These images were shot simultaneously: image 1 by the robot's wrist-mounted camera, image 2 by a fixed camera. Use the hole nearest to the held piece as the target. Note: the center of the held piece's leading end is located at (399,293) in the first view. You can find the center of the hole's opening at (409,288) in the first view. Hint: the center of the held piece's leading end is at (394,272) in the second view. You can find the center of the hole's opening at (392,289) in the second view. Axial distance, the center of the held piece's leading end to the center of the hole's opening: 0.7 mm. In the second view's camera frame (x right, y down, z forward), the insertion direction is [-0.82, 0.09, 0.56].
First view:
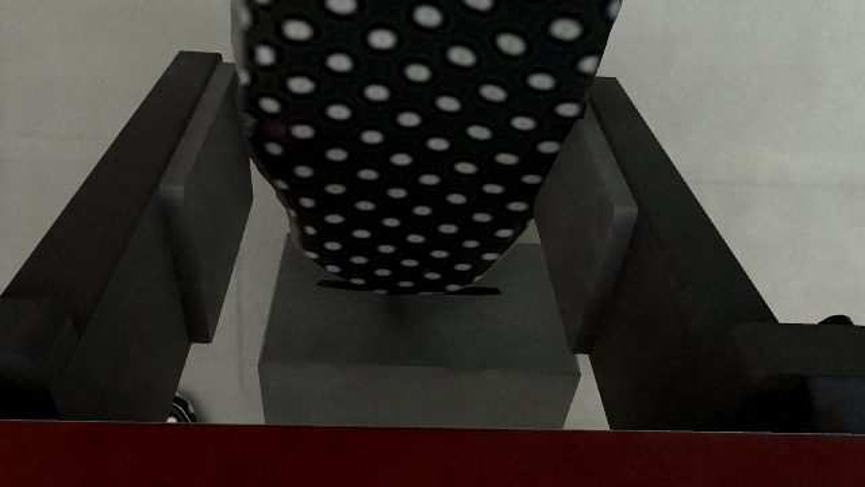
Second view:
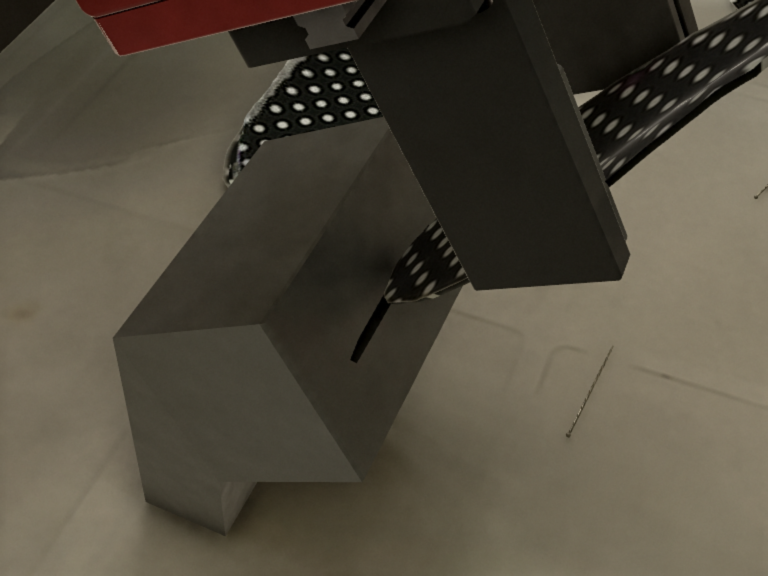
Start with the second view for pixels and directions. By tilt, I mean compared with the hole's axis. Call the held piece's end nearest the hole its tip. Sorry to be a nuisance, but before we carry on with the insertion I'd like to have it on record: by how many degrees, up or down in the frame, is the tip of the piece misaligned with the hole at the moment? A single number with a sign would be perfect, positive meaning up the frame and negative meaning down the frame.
-18°
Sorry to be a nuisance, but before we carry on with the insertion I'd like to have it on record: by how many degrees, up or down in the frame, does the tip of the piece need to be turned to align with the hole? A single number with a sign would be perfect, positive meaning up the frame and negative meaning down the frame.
+18°
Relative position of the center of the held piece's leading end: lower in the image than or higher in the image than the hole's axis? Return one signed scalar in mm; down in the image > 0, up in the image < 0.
-3.9
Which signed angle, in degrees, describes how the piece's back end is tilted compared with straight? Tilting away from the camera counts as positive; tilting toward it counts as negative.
-14°
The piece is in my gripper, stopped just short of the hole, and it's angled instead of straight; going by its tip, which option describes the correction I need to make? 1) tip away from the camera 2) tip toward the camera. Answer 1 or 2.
2
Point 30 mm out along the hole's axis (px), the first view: (417,192)
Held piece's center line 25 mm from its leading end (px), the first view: (402,248)
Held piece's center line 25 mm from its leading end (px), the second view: (466,226)
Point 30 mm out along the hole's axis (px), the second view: (509,277)
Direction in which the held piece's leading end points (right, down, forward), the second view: [-0.60, 0.37, 0.71]
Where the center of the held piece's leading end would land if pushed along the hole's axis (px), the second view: (392,272)
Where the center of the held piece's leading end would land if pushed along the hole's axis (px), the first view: (398,295)
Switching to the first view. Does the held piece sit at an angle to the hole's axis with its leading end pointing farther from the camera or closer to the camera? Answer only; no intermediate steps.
Farther
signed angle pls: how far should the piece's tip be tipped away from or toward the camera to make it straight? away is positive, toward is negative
-22°
